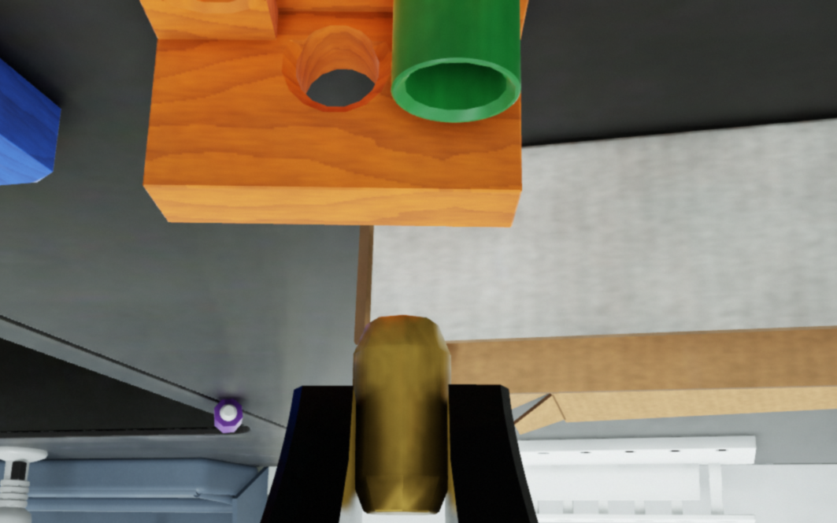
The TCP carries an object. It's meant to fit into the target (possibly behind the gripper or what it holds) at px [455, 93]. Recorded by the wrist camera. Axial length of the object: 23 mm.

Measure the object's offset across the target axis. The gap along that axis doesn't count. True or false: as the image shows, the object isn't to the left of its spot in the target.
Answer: False
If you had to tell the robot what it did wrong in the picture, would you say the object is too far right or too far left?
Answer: I'd say it's too far left.
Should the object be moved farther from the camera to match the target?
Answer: Yes
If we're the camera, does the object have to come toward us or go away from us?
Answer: away from us
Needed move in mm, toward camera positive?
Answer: -7 mm
